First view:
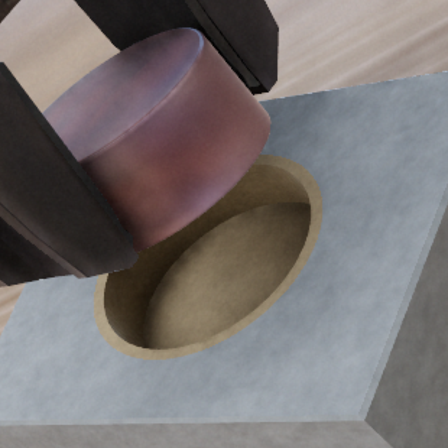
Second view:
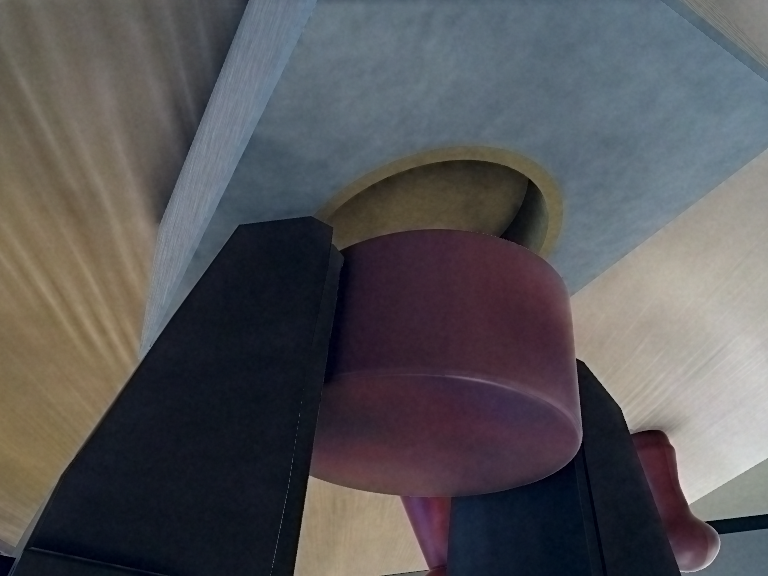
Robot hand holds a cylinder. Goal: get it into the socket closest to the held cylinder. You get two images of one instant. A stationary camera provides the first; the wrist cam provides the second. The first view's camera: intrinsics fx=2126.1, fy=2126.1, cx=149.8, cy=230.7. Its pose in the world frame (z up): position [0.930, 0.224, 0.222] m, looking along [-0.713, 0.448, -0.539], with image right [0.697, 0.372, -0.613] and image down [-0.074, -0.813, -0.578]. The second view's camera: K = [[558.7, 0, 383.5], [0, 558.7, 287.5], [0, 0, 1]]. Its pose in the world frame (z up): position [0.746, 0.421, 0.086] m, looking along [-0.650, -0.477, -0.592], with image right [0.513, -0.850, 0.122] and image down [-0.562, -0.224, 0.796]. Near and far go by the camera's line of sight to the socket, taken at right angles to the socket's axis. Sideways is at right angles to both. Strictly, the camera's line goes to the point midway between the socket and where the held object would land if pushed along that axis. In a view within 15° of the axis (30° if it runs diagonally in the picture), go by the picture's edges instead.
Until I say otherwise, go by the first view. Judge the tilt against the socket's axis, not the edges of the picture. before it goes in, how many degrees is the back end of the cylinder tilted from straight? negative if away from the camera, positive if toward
-12.8°

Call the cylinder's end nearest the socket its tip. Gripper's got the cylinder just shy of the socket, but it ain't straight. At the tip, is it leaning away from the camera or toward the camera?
Toward

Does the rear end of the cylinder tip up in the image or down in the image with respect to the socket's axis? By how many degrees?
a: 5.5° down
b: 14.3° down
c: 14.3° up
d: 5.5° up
d

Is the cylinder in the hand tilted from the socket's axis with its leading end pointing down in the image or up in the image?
Down

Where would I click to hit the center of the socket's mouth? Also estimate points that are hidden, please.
(204,254)

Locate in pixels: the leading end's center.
(172,184)

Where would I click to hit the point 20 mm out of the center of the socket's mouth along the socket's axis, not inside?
(125,180)

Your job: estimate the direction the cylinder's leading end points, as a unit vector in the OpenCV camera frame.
[0.61, 0.71, 0.34]

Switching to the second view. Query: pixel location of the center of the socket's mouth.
(420,264)

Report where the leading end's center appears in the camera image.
(421,323)

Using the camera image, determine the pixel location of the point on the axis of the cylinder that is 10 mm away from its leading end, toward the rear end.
(414,391)

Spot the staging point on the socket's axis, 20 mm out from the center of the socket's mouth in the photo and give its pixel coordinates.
(444,380)

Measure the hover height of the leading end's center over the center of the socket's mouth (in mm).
13.1 mm

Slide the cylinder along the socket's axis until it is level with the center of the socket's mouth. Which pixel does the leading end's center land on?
(406,249)

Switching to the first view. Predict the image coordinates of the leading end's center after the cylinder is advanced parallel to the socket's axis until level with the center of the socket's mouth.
(222,233)
